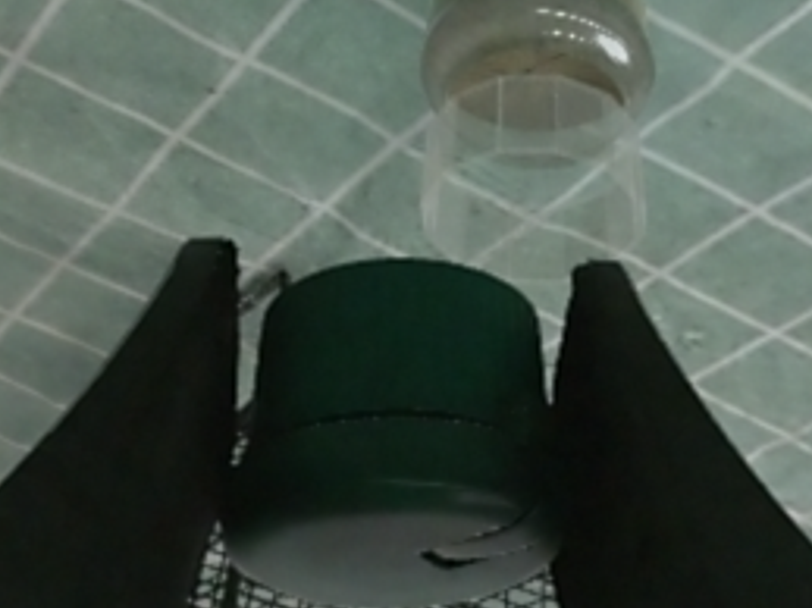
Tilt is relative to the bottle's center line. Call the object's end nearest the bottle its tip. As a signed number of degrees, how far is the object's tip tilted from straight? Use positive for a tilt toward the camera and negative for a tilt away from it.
+3.8°
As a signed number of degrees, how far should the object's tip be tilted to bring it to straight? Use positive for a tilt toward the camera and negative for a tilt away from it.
-3.8°
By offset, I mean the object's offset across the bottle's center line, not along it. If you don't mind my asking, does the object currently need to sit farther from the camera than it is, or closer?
farther
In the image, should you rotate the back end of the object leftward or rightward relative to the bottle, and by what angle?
Leftward, 4.6°
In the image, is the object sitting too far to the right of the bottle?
No
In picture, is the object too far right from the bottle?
No
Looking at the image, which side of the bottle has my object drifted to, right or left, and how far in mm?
Left, 16 mm
